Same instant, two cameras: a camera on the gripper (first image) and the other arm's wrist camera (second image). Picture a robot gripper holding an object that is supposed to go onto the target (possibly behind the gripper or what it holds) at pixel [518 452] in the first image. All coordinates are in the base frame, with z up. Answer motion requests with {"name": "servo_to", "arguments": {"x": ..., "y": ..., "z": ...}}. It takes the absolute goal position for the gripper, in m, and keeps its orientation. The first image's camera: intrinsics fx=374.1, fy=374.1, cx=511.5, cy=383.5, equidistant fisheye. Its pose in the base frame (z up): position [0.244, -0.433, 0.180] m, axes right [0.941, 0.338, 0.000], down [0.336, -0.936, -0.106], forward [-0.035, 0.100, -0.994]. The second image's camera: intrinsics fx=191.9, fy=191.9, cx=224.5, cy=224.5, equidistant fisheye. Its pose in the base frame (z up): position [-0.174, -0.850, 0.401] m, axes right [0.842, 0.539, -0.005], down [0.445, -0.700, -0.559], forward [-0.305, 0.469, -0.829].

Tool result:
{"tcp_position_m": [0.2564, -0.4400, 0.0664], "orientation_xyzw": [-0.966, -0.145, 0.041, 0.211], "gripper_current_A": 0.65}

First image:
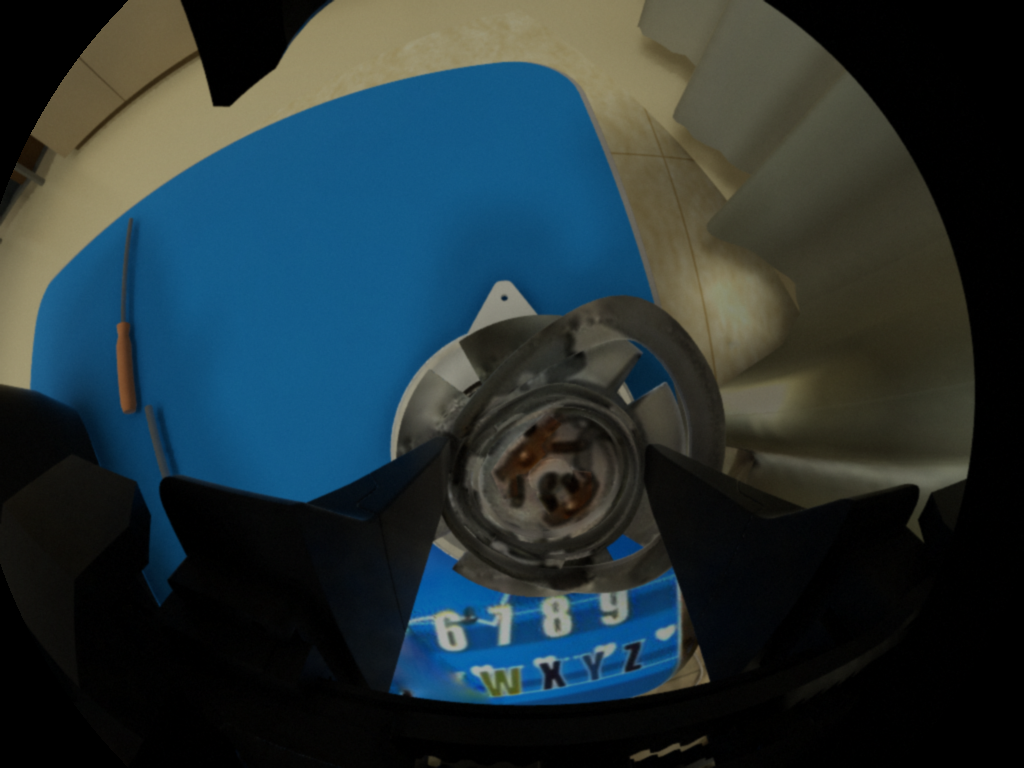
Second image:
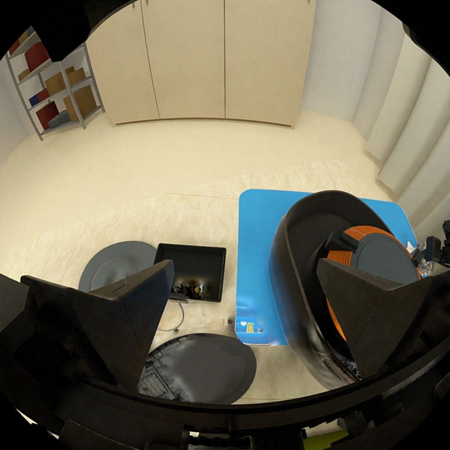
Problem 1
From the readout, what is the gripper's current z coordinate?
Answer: 0.0664 m

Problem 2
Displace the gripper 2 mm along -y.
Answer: {"name": "servo_to", "arguments": {"x": 0.2564, "y": -0.4420, "z": 0.0664}}

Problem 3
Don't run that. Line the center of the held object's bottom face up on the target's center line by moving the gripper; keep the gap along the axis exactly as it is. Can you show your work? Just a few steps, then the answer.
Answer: Now at [0.2564, -0.4400, 0.0664]
Move by [-0.0092, -0.0002, 0.0000]
x: 0.2564 - 0.0092 = 0.2472
y: -0.4400 - 0.0002 = -0.4402
z: 0.0664 + 0.0000 = 0.0664
Answer: {"name": "servo_to", "arguments": {"x": 0.2472, "y": -0.4402, "z": 0.0664}}
